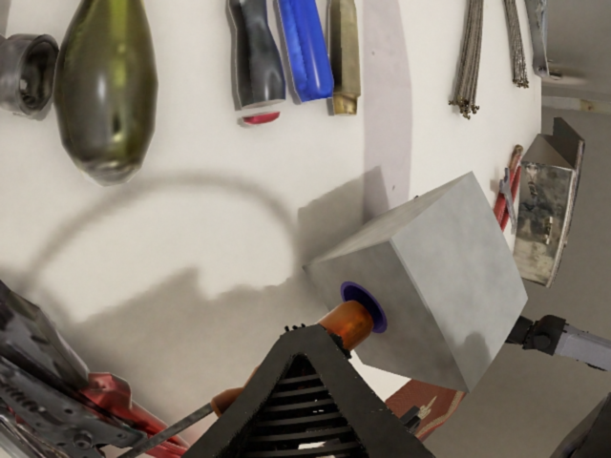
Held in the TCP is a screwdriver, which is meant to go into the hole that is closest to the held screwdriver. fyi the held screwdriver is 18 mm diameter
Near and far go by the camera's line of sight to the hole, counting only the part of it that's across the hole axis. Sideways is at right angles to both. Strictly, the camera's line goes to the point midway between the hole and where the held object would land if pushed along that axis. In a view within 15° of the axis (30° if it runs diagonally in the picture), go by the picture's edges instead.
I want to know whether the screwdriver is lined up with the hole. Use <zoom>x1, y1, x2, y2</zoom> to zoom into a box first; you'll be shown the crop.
<zoom>330, 260, 430, 360</zoom>
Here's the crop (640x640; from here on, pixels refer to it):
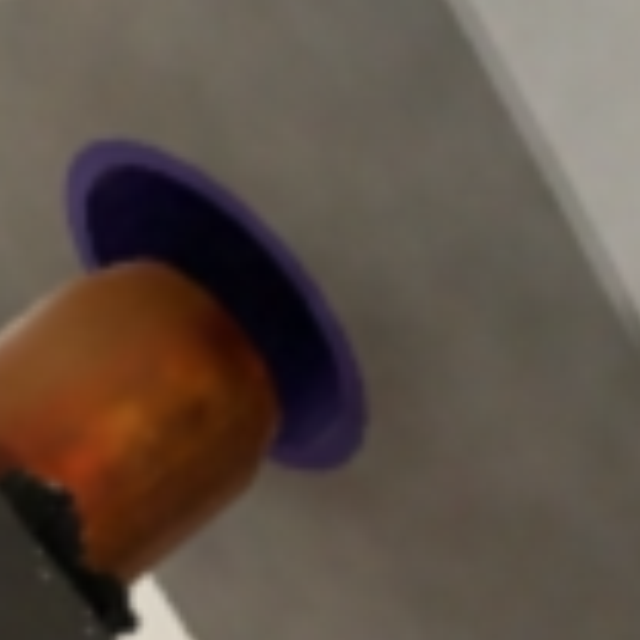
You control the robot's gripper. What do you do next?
It's lined up and straight, so push it straight in.
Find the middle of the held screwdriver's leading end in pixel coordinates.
(199, 351)
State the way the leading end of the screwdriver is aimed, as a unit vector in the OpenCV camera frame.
[0.78, -0.48, 0.40]
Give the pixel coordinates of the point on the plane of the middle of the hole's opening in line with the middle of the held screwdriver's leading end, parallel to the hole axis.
(234, 321)
